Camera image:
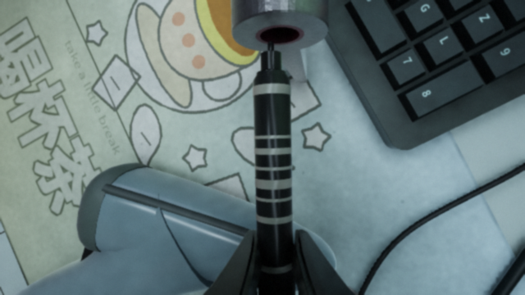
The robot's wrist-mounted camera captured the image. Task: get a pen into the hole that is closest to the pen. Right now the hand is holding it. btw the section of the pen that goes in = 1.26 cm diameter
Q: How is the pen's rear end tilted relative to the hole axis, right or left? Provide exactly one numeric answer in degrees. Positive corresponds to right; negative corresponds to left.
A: 0
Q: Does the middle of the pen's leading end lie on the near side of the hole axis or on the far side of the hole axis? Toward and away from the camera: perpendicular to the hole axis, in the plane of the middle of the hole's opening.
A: Near side
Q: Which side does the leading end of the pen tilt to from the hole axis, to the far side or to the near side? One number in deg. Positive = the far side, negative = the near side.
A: -1
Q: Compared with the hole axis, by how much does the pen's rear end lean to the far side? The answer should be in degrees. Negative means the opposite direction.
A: 1
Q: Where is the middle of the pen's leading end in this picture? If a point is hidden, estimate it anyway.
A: (270, 41)
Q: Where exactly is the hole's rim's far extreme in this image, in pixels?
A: (279, 43)
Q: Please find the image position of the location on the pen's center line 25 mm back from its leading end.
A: (272, 117)
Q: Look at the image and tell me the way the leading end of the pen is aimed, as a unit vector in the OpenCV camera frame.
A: [-0.02, -1.00, -0.04]
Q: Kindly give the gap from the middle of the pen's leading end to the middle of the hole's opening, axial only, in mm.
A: 2.8
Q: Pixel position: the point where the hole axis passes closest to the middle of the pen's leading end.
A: (279, 44)
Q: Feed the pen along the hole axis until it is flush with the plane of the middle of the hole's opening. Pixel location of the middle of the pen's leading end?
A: (270, 32)
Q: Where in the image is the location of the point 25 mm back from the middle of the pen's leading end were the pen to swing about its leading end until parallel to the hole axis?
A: (272, 117)
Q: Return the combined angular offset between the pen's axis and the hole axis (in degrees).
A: 1
